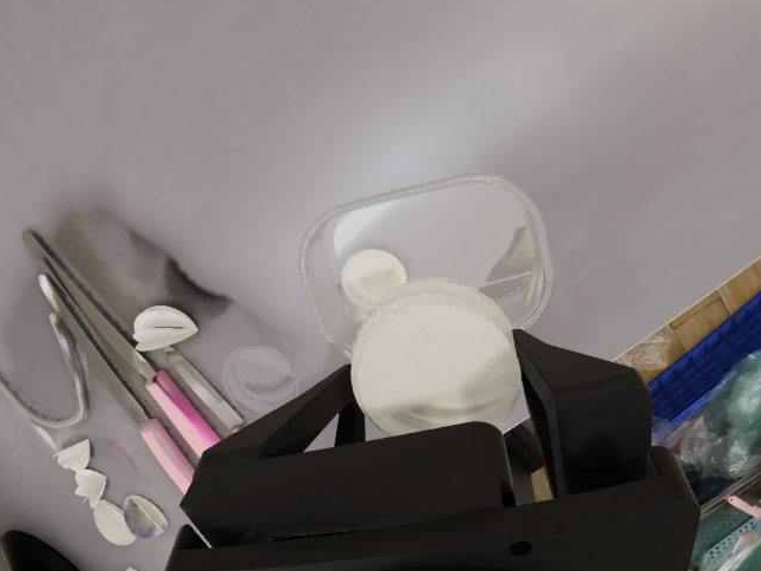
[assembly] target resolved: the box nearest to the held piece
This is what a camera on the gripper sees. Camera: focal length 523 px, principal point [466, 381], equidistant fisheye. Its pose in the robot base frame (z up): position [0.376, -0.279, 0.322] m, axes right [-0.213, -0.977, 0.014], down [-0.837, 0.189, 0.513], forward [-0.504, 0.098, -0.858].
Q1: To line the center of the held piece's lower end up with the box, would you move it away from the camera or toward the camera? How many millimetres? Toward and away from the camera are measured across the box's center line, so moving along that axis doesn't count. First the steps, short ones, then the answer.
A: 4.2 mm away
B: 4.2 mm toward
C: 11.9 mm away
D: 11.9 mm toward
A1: Leading end at [437, 343], box at [424, 276]
Gap along the axis ≈ 102.9 mm
Pushed straight in, it lands at [444, 258]
Its miss has a component of 20.5 px toward the camera
Scale that way ≈ 1.72 px/mm
Offset = 20.5 / 1.72 = 11.9 mm
Answer: C
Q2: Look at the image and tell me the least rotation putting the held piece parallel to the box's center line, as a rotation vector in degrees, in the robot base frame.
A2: [-1, -4, 0]
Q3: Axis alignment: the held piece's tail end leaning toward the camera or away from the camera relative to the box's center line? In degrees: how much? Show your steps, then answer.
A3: If it were straight, the held piece would be seen about 27° from end-on
It's seen about 23° from end-on
Its tail end leans 27 - 23 = 4° toward the camera, so its leading end points away from the camera
Answer: toward, 4°
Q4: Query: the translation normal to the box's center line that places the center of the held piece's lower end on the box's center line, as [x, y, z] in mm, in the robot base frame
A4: [-7.9, 12.9, 0.0]
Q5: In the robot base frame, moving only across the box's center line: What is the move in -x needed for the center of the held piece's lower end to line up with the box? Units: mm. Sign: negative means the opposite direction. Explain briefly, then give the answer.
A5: Move right ≈ -9.3 mm, along [-0.36, -0.93, 0.00]
Move away from the camera ≈ 11.9 mm, along [-0.93, 0.36, 0.00]
x: -9.3 × -0.36 + 11.9 × -0.93 = -7.7 mm
Answer: 7.7
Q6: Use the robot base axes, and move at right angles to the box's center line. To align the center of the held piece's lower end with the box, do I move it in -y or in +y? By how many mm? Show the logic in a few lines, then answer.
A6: Move right ≈ -9.3 mm, along [-0.36, -0.93, 0.00]
Move away from the camera ≈ 11.9 mm, along [-0.93, 0.36, 0.00]
y: -9.3 × -0.93 + 11.9 × 0.36 = 12.9 mm
Answer: +y, 12.9 mm
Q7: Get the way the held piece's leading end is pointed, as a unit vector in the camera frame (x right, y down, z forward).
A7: [-0.02, -0.46, 0.89]
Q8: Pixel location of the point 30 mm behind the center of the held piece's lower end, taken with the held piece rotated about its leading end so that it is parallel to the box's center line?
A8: [433, 386]
